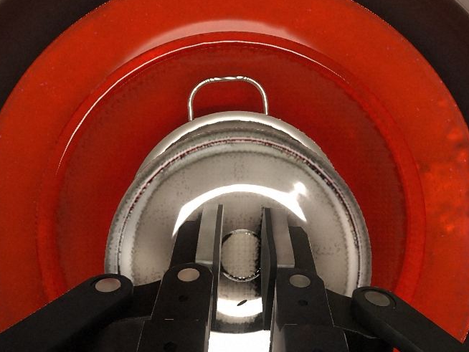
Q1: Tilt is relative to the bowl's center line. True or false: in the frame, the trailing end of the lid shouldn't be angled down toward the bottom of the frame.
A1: False
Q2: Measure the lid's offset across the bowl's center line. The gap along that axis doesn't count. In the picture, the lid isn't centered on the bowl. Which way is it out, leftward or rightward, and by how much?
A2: Rightward, 2 mm
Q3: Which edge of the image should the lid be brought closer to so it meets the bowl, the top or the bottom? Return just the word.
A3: top
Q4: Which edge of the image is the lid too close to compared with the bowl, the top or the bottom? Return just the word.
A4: bottom
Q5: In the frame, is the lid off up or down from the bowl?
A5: down
